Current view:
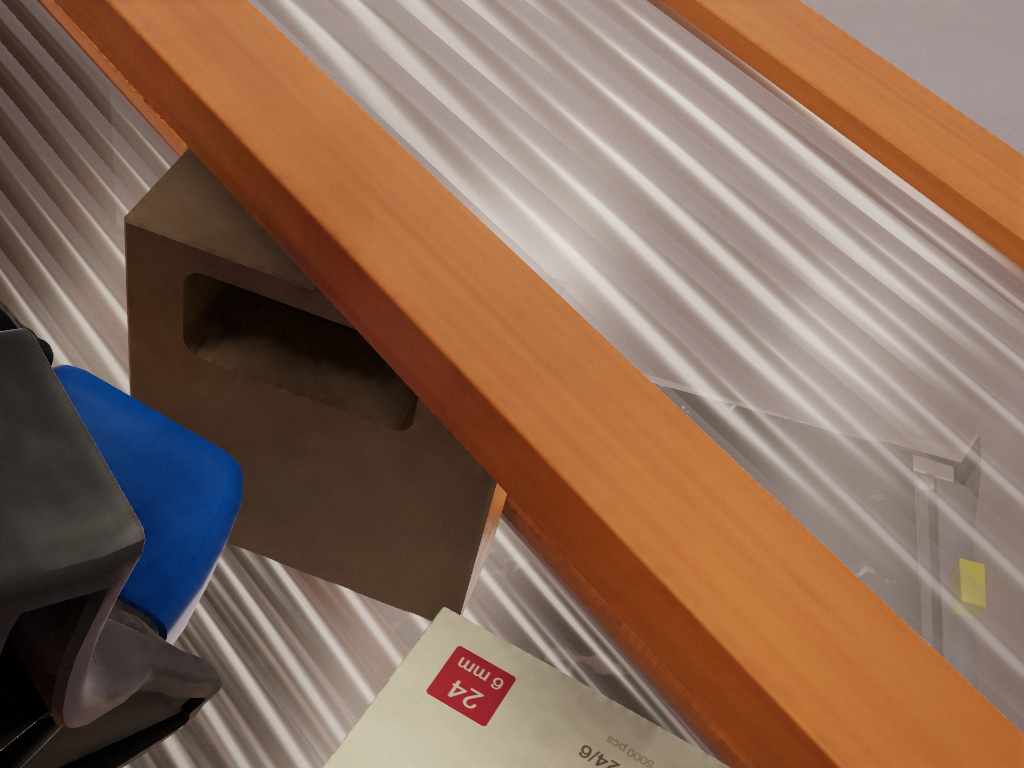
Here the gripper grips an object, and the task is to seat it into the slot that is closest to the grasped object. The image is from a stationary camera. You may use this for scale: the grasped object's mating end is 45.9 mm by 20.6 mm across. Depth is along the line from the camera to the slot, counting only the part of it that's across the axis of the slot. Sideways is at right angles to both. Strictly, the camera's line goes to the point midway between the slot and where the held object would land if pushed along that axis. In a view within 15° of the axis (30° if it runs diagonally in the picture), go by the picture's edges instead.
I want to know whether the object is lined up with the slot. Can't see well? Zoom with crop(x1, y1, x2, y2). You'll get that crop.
crop(0, 0, 600, 600)
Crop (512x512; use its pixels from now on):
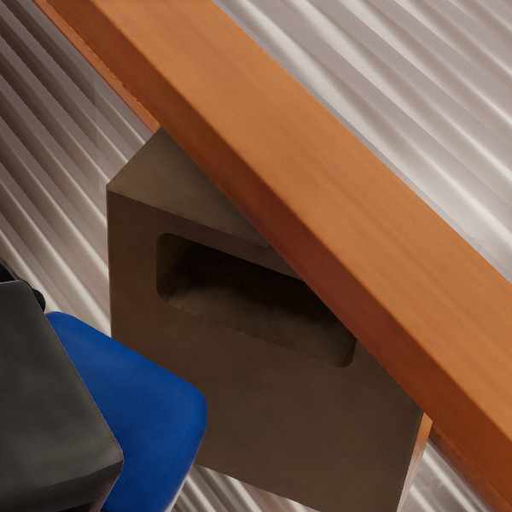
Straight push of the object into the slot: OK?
No. Swing the object's back end 2 degrees to the right, pivoting on its leading end. Twist it 13 degrees anticlockwise, as seen from its back end. Shift the object 0.0134 m to the right and 0.0097 m nearer to the camera. Then slide it straight in.
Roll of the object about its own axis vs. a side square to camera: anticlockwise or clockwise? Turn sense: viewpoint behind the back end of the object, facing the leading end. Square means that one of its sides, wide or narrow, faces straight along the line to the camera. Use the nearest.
anticlockwise
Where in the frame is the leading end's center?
(126, 372)
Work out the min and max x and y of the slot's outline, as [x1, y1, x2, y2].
[156, 227, 363, 372]
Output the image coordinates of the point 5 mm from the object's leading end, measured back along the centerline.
(112, 388)
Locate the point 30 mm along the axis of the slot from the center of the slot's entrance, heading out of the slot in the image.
(192, 396)
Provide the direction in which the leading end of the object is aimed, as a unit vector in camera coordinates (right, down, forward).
[0.32, -0.61, 0.73]
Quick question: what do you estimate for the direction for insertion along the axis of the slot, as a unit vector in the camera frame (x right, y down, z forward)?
[0.30, -0.64, 0.71]
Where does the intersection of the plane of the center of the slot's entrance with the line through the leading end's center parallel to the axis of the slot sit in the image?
(187, 290)
